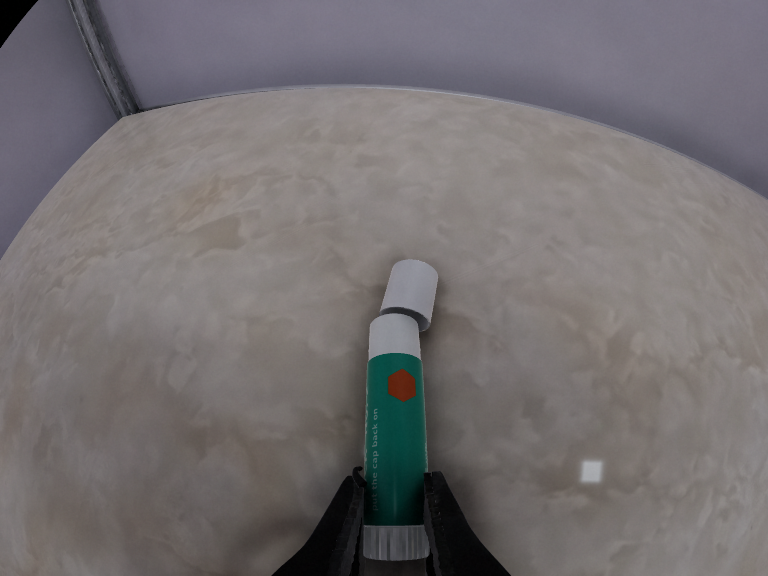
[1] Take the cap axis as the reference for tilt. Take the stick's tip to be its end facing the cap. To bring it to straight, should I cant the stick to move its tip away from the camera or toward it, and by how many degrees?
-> Tip toward the camera, 8.0°
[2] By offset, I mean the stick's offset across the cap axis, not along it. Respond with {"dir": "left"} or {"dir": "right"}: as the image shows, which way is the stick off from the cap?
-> {"dir": "left"}
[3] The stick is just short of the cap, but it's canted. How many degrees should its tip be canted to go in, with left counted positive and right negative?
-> -12.8°
